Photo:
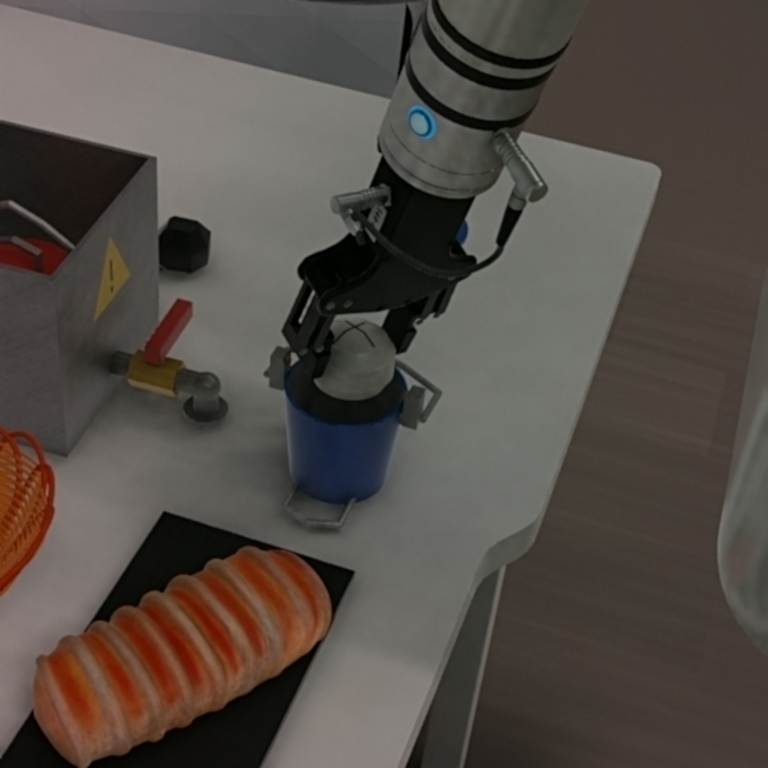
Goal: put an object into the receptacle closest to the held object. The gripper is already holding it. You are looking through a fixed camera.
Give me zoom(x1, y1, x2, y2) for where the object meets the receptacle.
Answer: zoom(210, 300, 470, 560)
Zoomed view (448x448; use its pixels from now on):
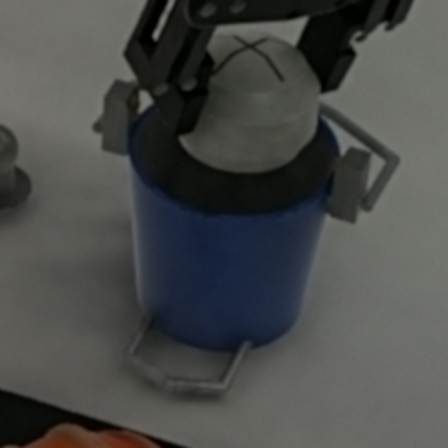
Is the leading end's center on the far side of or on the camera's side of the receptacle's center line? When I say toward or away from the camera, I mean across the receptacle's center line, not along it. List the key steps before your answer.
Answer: Leading end at (240, 139), receptacle at (234, 148)
Gap along the axis ≈ 5.8 mm
Pushed straight in, it lands at (238, 153)
Its miss has a component of 5.0 px towards the camera
Scale that way ≈ 2.11 px/mm
Offset = 5.0 / 2.11 = 2.4 mm
Answer: Camera's side
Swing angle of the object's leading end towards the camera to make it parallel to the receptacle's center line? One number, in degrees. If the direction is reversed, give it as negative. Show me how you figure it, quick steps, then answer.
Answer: If it were straight, the object would be seen about 50° from end-on
It's seen about 55° from end-on
Its upper end leans 55 - 50 = 5° away from the camera, so its leading end points towards the camera
Answer: -5
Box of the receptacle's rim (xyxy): [133, 85, 335, 215]
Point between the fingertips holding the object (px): (245, 85)
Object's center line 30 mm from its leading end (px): (248, 57)
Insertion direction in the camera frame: [-0.09, 0.76, 0.64]
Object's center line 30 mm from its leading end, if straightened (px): (247, 62)
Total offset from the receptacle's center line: 2.7 mm
